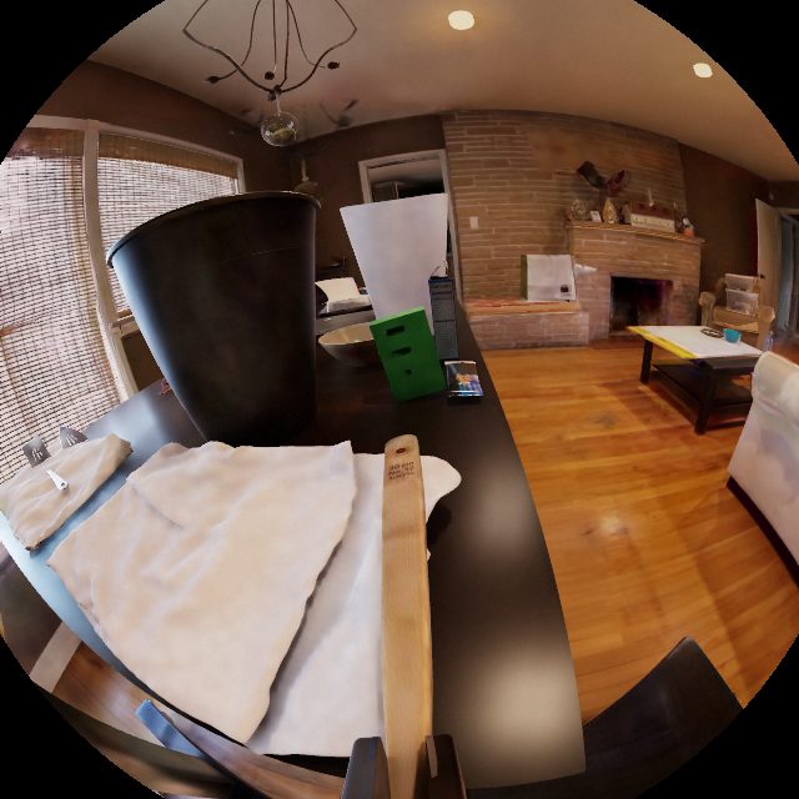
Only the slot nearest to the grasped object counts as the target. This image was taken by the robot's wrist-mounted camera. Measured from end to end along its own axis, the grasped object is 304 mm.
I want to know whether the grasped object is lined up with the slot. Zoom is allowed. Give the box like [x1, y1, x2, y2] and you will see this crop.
[270, 280, 520, 530]
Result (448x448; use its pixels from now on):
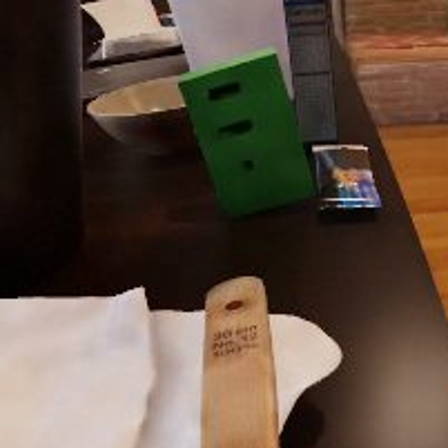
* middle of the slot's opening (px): (235, 129)
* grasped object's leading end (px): (235, 286)
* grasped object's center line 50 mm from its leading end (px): (237, 362)
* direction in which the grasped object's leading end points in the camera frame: [-0.01, -0.36, 0.93]
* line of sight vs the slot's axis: 17°
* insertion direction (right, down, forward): [-0.01, -0.42, 0.91]

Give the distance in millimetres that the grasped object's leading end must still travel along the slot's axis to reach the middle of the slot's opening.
Hard to tell from this far: about 165 to 206 mm. A closer look would settle it.
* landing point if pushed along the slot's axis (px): (231, 133)

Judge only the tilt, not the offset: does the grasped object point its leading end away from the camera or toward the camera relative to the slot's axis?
away

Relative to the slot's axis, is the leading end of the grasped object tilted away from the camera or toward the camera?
away

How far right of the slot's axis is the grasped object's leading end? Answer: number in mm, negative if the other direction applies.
-2.9

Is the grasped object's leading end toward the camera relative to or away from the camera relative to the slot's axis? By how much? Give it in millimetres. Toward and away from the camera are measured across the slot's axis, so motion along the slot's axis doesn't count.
away, 3.1 mm
